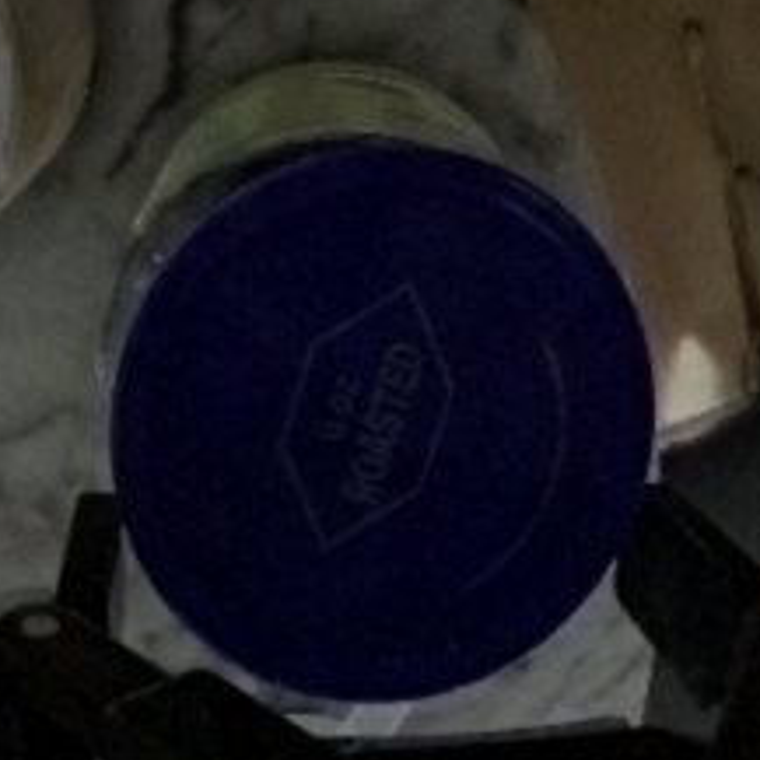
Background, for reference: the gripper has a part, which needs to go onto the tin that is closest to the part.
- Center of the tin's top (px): (338, 375)
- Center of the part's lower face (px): (391, 430)
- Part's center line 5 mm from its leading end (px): (400, 435)
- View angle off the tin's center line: 27°
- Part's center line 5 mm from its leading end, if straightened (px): (393, 447)
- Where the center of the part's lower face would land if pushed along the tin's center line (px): (386, 376)
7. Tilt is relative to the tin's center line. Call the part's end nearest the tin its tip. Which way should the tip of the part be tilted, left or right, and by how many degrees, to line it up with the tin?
Right, 13 degrees
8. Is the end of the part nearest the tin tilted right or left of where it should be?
left
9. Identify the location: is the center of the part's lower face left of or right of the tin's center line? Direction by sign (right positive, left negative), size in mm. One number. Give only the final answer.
8
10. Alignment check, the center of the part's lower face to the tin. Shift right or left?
Left
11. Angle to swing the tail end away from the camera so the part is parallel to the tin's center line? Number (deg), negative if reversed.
20
